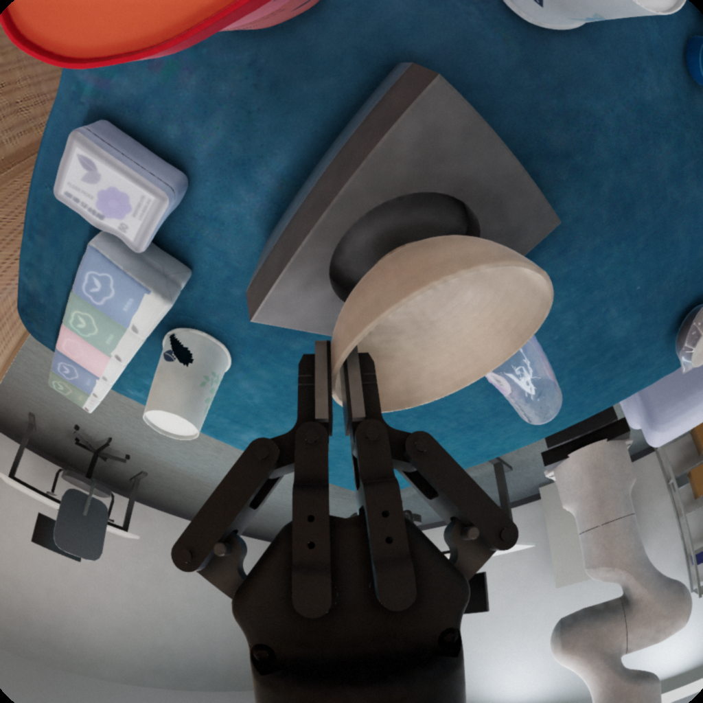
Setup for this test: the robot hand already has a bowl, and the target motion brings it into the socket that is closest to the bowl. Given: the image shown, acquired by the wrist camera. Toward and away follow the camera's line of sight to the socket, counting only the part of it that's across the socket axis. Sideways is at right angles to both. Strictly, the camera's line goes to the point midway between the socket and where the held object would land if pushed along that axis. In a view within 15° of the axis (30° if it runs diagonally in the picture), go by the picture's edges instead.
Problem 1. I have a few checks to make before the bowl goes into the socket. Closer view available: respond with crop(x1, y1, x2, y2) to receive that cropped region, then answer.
crop(220, 90, 520, 390)
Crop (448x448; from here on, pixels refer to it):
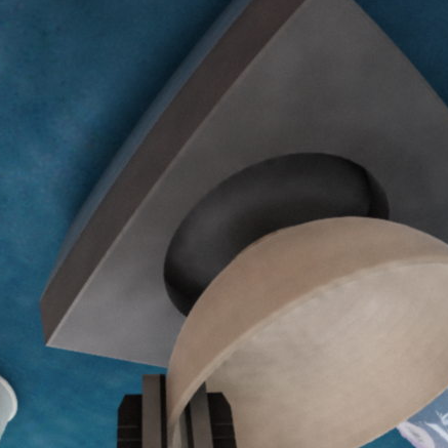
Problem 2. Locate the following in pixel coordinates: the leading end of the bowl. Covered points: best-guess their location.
[285, 280]
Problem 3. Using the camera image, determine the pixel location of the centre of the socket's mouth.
[283, 252]
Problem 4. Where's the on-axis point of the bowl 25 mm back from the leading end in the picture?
[314, 329]
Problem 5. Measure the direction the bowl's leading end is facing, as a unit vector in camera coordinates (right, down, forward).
[-0.30, -0.81, 0.50]
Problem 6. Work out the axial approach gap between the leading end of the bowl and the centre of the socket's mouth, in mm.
1.0
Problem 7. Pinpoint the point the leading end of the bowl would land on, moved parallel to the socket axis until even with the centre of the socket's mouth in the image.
[284, 278]
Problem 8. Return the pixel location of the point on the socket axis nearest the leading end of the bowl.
[284, 254]
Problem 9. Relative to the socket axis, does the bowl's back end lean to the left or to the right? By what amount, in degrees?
1° right
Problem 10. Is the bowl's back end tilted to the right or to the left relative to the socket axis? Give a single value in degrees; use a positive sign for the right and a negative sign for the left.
1
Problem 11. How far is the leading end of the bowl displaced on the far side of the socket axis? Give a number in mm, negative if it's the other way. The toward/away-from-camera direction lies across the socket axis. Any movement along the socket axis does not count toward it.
13.6
